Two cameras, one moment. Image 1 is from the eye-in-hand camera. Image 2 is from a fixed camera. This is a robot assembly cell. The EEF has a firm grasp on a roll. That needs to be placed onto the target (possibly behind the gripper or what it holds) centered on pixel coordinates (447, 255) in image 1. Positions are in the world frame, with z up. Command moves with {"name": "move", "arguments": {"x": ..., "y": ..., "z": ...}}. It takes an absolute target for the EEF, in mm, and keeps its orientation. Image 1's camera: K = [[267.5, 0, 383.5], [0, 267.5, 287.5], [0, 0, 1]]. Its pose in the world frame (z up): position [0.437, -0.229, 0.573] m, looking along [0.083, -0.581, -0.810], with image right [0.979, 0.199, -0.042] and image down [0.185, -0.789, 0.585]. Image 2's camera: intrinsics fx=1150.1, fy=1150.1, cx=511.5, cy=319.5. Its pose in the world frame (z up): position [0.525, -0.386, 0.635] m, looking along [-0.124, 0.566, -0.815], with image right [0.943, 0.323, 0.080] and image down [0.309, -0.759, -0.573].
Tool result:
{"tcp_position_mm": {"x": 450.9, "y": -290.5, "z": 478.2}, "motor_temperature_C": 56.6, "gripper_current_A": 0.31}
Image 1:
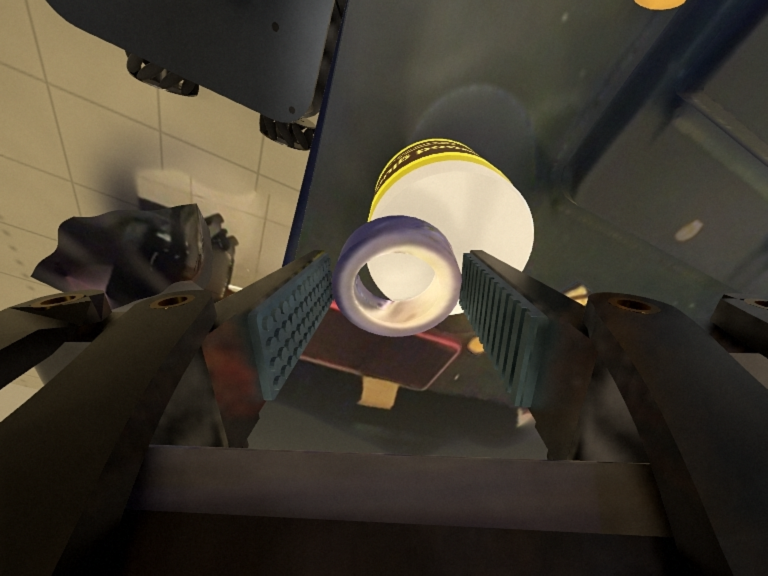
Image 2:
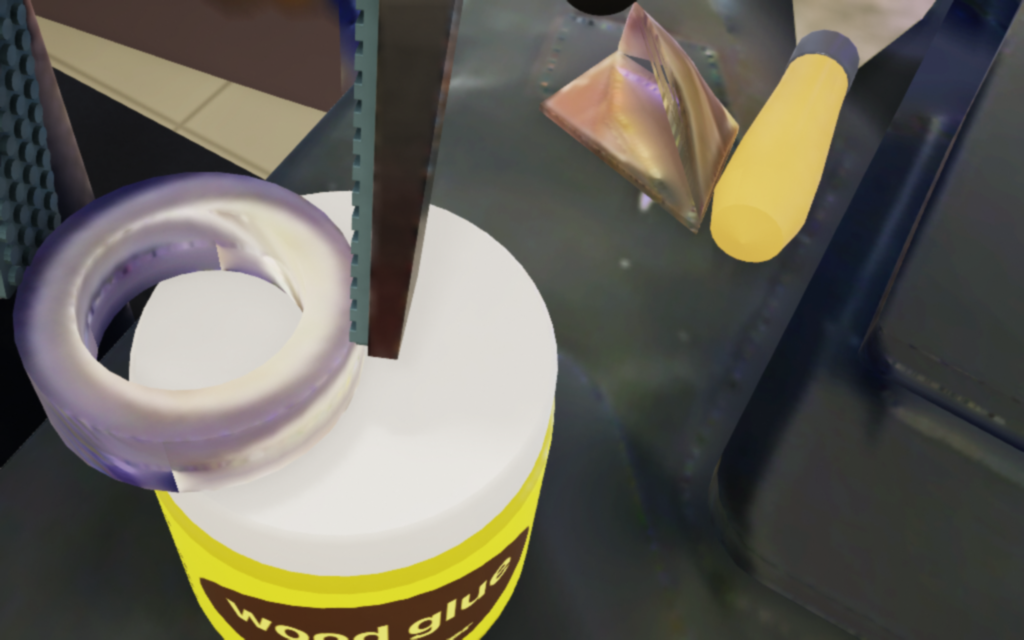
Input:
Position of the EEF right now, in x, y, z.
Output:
{"x": 450.9, "y": -290.5, "z": 478.2}
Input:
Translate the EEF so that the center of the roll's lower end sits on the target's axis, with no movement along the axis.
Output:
{"name": "move", "arguments": {"x": 472.1, "y": -278.8, "z": 478.2}}
